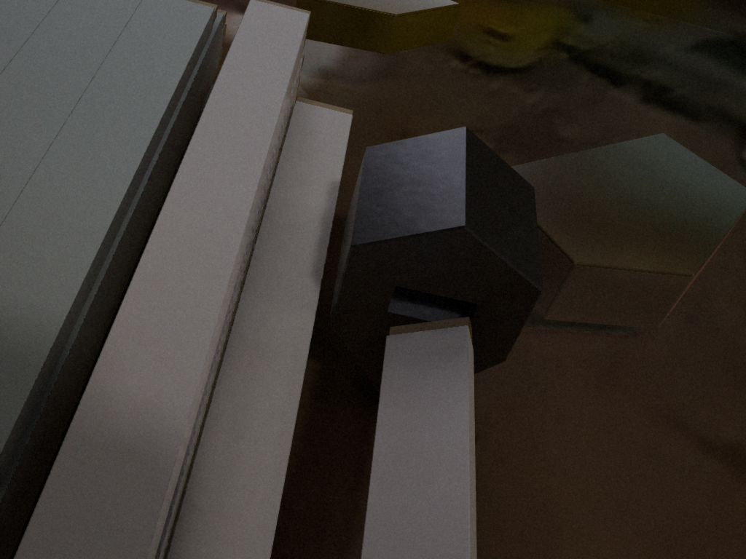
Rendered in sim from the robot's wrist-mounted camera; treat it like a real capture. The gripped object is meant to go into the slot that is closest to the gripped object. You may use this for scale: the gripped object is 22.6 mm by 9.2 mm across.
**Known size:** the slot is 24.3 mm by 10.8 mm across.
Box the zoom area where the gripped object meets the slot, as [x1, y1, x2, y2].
[270, 149, 680, 559]
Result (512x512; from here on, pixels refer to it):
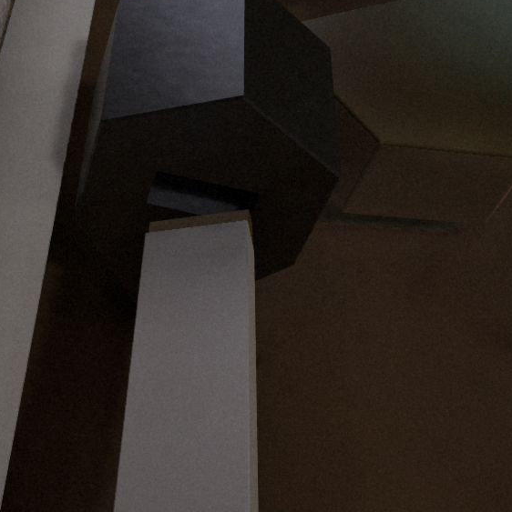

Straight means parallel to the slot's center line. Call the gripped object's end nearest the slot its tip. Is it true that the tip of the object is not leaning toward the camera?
Yes

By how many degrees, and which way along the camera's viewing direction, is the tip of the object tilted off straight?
7.8° away from the camera

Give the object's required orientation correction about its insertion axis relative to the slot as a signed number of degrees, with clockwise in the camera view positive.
26.9°

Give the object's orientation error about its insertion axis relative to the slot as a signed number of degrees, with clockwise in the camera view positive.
-26.9°

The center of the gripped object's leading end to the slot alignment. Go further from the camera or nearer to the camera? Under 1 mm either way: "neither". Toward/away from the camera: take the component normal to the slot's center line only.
neither

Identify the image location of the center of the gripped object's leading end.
(200, 223)

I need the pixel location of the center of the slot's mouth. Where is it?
(202, 198)

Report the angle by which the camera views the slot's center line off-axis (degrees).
45.4 deg

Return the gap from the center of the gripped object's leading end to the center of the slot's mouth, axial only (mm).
8 mm

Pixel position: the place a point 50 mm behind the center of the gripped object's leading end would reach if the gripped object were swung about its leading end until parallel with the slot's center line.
(191, 414)

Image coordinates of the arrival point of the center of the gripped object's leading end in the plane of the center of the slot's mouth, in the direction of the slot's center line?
(201, 197)
